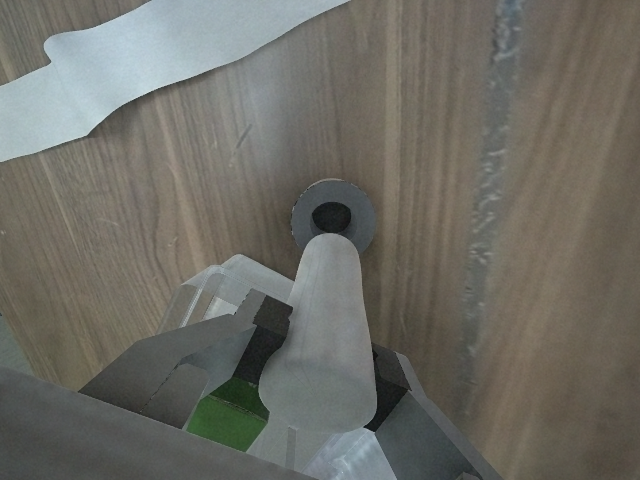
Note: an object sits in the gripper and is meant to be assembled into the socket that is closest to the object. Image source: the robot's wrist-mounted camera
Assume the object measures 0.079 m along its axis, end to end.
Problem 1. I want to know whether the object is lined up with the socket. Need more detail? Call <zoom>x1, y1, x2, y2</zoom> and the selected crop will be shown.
<zoom>220, 130, 570, 480</zoom>
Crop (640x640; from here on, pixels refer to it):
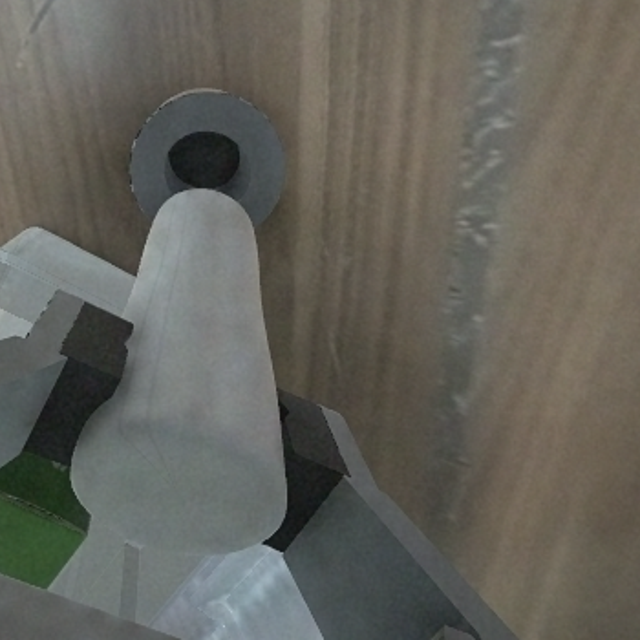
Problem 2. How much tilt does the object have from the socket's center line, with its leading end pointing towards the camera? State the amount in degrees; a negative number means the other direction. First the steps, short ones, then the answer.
Leading end at [204, 230]
50 mm back along its center line: [192, 346]
If it were straight, that would be at [213, 321]
The difference has a component of 24.3 px further from the camera
At about 4.33 px/mm, that's 24.3 / 4.33 = 5.6 mm
Its tail end leans asin(5.6 / 50) = 6° that way, so its leading end points nearer to the camera
Answer: 6
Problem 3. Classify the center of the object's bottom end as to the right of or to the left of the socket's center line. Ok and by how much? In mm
3.9 mm left
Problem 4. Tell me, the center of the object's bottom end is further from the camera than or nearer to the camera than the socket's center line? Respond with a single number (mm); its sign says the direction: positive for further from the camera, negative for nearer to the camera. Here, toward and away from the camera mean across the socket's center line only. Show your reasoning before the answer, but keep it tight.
Leading end at [204, 230], socket at [207, 172]
Gap along the axis ≈ 27.8 mm
Pushed straight in, it lands at [201, 204]
Its miss has a component of 30.3 px further from the camera
Scale that way ≈ 2.58 px/mm
Offset = 30.3 / 2.58 = 11.7 mm
Answer: 11.7
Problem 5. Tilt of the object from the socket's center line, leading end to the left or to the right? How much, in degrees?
6° right
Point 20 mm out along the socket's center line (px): [210, 186]
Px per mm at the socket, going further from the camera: 2.6
